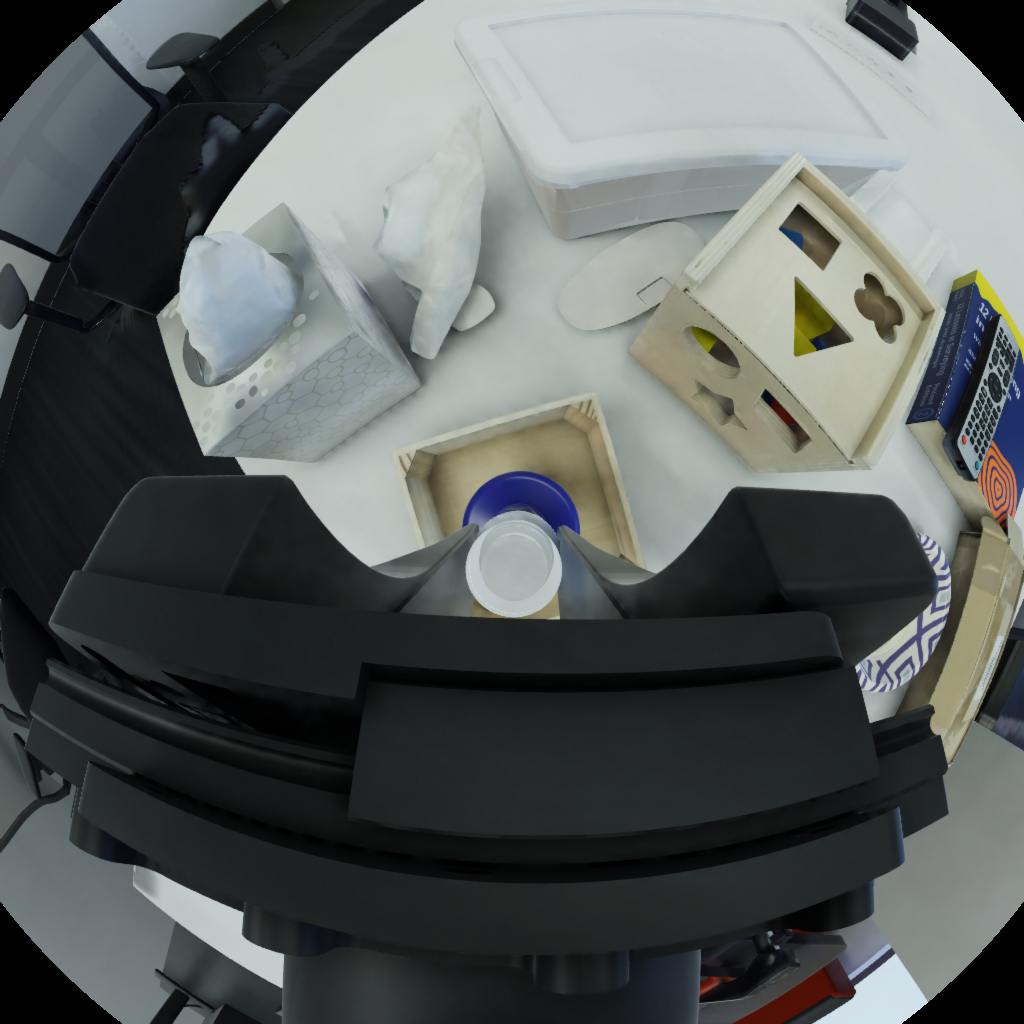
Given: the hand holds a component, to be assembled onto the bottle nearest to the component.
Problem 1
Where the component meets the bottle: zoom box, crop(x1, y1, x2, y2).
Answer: crop(450, 450, 590, 590)
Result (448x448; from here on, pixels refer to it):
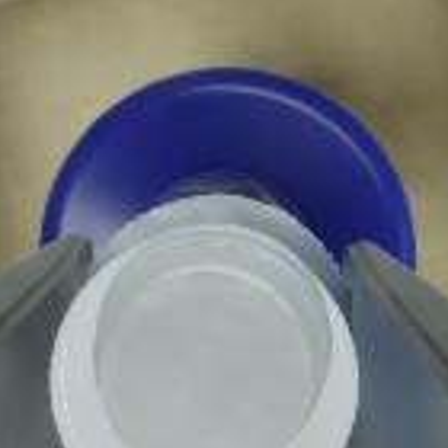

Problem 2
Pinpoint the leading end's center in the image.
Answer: (216, 327)

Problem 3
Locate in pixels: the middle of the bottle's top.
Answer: (219, 277)

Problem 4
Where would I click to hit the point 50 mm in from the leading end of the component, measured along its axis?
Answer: (203, 386)

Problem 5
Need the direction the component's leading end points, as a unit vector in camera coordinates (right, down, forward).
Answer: [0.03, 0.01, 1.00]

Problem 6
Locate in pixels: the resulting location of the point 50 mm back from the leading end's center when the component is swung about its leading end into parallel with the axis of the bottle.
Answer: (186, 437)

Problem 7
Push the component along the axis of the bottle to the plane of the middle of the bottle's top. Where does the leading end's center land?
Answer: (224, 301)

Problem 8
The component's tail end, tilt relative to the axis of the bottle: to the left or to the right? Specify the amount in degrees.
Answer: Right, 1.3 degrees

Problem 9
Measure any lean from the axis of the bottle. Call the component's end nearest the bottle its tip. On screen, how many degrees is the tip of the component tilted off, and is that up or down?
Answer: 4.2°, down

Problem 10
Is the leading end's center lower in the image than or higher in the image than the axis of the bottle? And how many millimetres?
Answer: Lower, 3 mm
